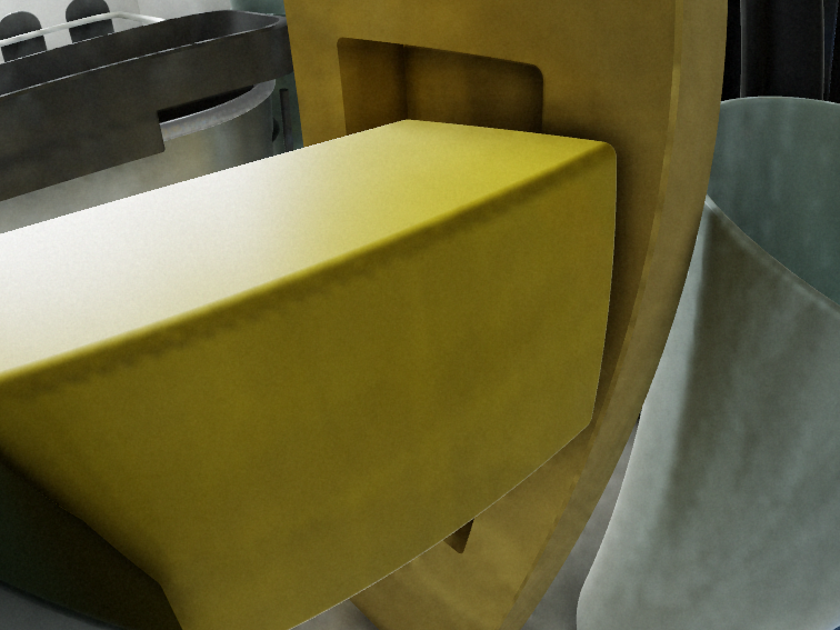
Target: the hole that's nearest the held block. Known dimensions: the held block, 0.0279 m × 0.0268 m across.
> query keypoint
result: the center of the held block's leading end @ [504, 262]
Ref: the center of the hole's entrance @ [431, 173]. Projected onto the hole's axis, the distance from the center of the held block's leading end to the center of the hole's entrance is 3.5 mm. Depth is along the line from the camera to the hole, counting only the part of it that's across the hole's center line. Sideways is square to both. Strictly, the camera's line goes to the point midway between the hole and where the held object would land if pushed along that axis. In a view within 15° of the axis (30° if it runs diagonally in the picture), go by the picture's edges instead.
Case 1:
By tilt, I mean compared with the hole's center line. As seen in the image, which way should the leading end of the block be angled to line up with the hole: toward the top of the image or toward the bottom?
top

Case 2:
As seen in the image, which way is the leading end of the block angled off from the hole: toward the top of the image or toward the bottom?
bottom

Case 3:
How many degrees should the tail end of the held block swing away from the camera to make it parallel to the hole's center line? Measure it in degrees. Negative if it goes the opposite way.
-2

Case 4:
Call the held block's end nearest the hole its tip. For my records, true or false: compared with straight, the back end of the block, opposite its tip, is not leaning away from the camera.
False

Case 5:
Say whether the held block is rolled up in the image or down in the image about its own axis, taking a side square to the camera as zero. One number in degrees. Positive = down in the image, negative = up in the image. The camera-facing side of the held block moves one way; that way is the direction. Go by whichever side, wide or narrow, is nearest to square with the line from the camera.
36

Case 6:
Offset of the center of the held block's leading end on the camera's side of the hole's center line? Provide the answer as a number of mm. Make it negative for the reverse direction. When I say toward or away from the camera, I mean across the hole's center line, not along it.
5.9

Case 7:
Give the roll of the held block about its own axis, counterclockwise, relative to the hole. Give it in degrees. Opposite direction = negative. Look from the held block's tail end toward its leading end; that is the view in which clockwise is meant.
9

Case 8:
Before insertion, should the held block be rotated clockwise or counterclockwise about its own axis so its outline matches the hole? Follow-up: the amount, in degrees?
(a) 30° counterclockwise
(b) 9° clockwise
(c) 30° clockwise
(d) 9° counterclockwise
b

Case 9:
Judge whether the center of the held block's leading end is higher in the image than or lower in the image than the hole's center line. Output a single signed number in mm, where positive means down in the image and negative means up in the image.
12.4

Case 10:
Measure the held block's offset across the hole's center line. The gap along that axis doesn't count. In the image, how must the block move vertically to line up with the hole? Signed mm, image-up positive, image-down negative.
+12.4 mm

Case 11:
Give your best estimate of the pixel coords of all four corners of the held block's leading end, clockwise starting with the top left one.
[407, 117], [621, 140], [594, 425], [422, 335]

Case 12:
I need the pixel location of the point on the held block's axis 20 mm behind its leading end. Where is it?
[351, 339]

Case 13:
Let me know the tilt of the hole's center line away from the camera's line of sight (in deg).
45

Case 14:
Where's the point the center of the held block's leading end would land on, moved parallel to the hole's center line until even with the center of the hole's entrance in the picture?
[521, 248]

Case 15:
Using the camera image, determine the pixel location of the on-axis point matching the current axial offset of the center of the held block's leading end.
[412, 184]
